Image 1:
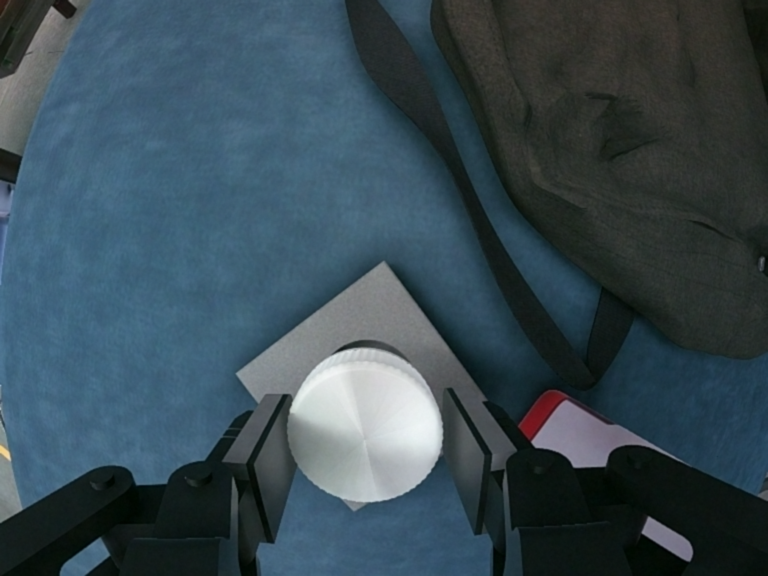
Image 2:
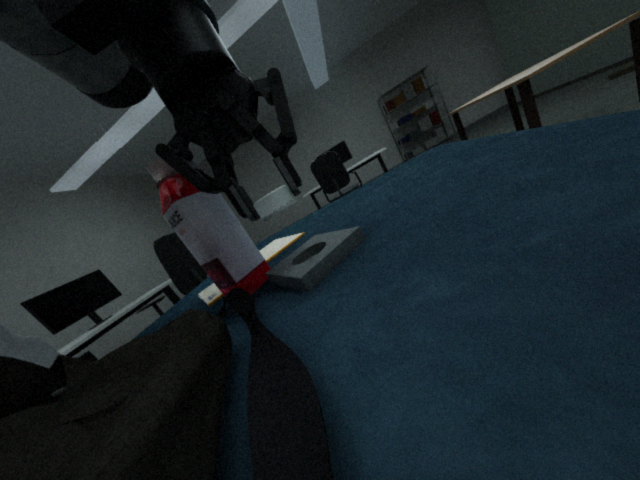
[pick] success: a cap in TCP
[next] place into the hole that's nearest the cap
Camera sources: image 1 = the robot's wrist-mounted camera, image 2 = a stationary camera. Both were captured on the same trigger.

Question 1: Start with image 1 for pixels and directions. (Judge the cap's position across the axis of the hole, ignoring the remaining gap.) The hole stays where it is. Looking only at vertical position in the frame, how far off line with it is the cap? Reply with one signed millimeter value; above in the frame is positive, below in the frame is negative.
+7 mm
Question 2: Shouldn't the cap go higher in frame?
No
